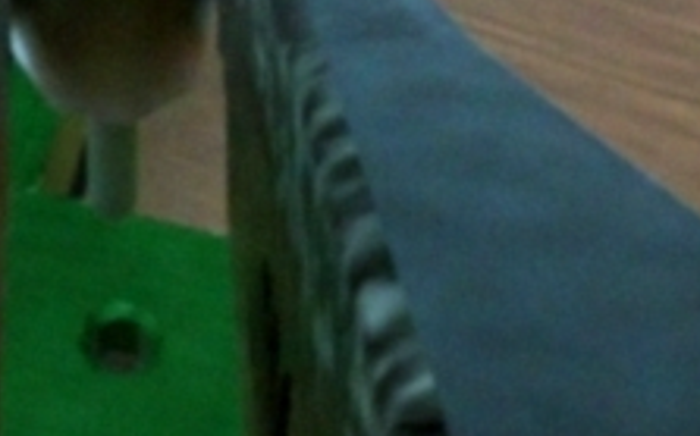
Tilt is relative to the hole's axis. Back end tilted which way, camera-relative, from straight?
Toward the camera.
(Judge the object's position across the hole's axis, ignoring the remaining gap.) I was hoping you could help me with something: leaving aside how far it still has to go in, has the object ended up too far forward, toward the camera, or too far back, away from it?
back
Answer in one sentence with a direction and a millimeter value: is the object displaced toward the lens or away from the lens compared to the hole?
It is displaced 7.1 mm away from the lens.
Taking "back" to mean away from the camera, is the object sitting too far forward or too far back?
too far back
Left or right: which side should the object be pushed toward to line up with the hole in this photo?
right
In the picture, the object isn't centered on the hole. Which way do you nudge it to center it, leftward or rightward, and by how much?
Rightward, 1.0 mm
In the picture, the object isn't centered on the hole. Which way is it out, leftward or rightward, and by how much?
Leftward, 1.0 mm
